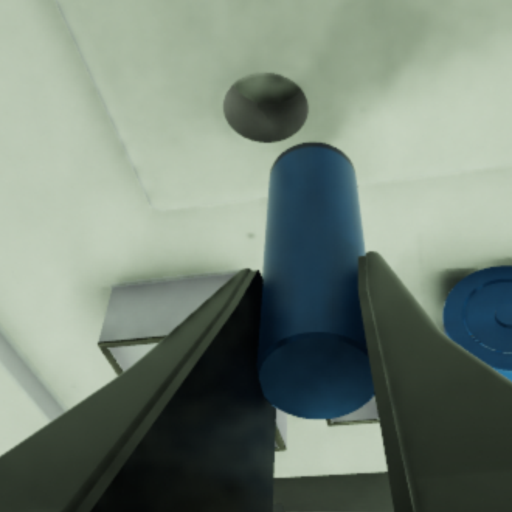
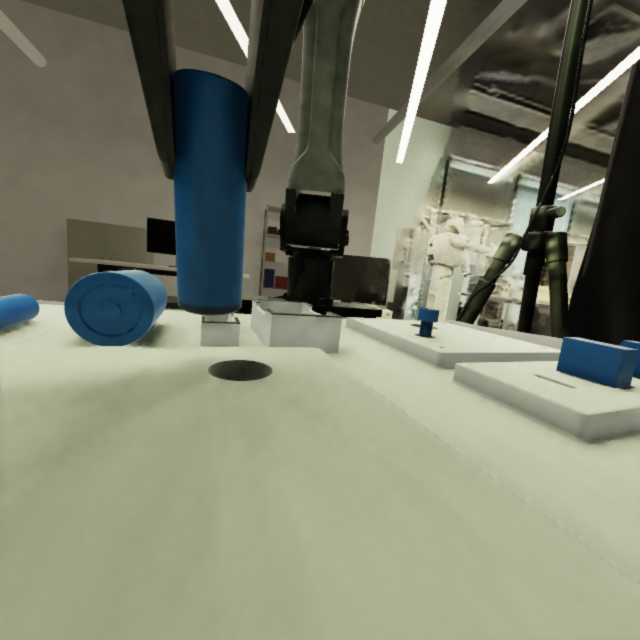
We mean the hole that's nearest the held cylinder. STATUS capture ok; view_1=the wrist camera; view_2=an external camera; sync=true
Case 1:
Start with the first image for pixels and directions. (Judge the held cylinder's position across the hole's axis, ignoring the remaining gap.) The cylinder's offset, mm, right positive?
10 mm
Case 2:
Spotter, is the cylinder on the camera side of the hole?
No
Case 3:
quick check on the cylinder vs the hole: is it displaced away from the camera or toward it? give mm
away from the camera, 4 mm
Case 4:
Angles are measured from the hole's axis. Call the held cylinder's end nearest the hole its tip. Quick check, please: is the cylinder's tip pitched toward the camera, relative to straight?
No
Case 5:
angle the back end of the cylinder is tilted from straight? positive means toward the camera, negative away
+10°
